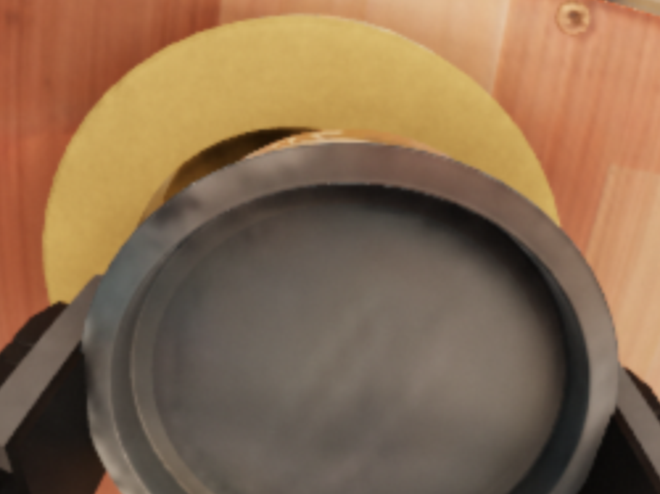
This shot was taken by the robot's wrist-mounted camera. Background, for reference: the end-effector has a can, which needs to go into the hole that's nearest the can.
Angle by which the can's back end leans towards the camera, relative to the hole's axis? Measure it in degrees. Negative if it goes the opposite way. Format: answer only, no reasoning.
+3
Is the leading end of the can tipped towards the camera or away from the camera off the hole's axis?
Away
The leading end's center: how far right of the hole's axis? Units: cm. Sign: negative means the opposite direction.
+0.95
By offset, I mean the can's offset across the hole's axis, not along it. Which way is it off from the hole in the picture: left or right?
Right
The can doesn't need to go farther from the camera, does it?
Yes, it does.
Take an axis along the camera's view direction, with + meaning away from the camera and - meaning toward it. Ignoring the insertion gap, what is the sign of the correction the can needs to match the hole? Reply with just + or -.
+
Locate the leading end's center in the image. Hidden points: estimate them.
[348, 316]
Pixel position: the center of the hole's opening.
[294, 300]
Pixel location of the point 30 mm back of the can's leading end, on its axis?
[348, 423]
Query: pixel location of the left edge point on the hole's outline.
[128, 281]
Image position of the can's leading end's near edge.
[371, 129]
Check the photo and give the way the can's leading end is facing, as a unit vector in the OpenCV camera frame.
[-0.04, -0.32, 0.95]
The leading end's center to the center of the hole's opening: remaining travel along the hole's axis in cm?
1.48 cm
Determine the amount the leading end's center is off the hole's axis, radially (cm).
1.12 cm
